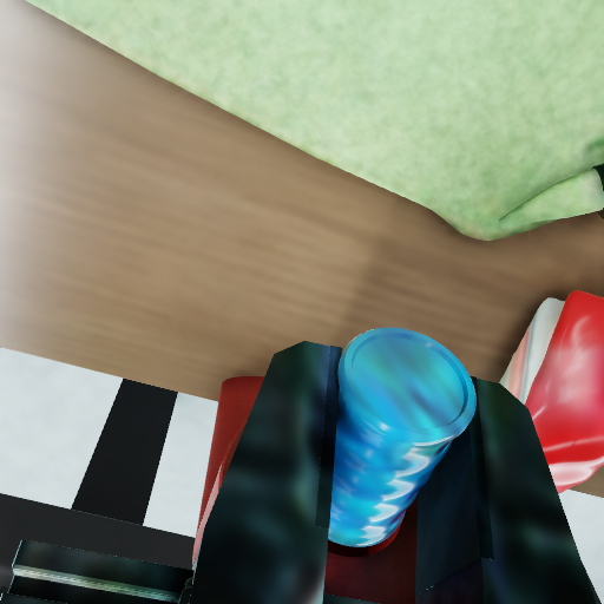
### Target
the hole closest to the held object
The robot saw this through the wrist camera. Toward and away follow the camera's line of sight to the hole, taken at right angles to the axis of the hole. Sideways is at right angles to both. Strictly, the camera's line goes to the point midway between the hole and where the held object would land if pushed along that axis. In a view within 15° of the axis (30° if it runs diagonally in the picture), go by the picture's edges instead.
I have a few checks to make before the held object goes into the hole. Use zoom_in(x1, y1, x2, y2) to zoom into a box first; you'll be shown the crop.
zoom_in(210, 304, 510, 604)
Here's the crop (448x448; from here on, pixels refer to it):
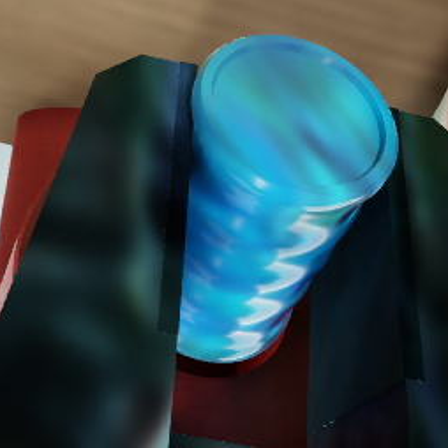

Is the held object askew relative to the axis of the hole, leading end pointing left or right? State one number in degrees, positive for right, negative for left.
+2

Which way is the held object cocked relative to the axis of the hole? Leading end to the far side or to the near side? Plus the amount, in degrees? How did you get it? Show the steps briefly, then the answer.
If it were straight, the held object would be seen about 34° from end-on
It's seen about 35° from end-on
Its rear end leans 35 - 34 = 1° to the far side, so its leading end points to the near side
Final answer: 1° to the near side

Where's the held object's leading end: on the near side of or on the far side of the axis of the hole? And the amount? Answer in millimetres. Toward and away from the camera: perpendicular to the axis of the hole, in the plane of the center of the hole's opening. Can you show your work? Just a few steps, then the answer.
Leading end at [206, 281], hole at [200, 285]
Gap along the axis ≈ 4.4 mm
Pushed straight in, it lands at [195, 297]
Its miss has a component of 12.6 px to the near side
Scale that way ≈ 6.44 px/mm
Offset = 12.6 / 6.44 = 2.0 mm
Final answer: 2.0 mm to the near side
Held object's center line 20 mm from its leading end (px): [254, 192]
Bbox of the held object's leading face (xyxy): [121, 207, 289, 364]
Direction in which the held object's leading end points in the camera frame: [-0.23, 0.70, 0.67]
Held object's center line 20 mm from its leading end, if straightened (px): [260, 196]
